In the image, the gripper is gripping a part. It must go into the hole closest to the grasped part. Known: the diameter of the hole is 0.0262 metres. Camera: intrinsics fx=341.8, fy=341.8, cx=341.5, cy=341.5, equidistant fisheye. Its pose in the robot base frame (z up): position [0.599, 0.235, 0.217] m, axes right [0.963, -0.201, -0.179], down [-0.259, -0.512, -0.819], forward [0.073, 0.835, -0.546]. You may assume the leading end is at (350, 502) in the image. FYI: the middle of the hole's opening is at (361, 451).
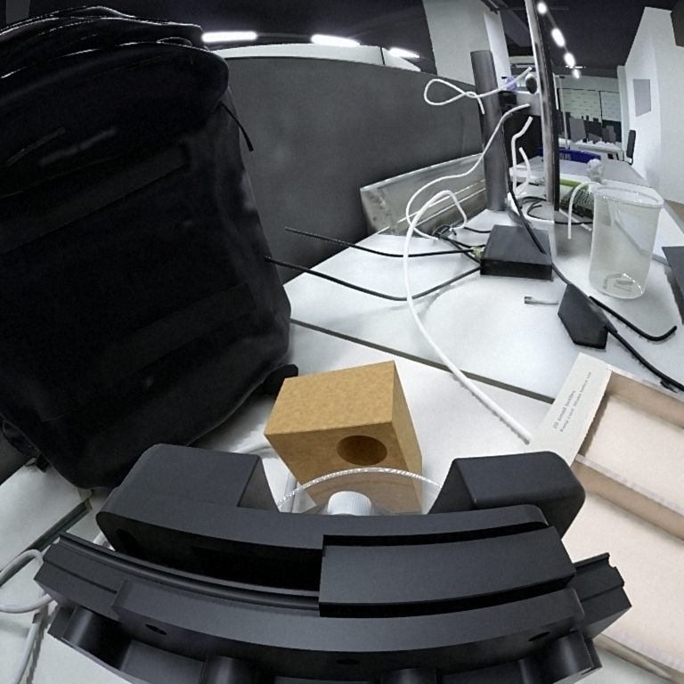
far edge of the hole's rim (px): (359, 465)
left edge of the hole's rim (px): (336, 447)
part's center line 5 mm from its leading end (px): (349, 510)
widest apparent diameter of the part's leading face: 42 px
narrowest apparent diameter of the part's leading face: 23 px
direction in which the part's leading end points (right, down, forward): [0.12, -0.48, 0.87]
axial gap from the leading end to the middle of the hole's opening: 23.4 mm
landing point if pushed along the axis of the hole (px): (355, 465)
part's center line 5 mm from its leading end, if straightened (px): (348, 511)

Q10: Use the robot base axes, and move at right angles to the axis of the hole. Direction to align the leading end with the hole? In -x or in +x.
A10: +x

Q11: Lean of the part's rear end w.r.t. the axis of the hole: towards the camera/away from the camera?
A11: towards

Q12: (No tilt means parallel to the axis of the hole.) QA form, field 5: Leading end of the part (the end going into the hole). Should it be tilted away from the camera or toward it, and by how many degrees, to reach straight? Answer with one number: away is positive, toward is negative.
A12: -6°

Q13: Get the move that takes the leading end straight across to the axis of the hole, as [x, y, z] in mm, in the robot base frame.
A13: [4.7, -1.7, 12.6]

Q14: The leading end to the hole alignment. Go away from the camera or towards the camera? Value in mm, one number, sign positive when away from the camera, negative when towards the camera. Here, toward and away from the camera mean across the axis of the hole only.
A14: -13.4

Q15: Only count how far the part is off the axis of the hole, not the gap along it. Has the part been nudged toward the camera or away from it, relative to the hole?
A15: Away from it

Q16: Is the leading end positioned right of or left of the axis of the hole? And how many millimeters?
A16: left, 2.1 mm
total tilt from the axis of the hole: 6°
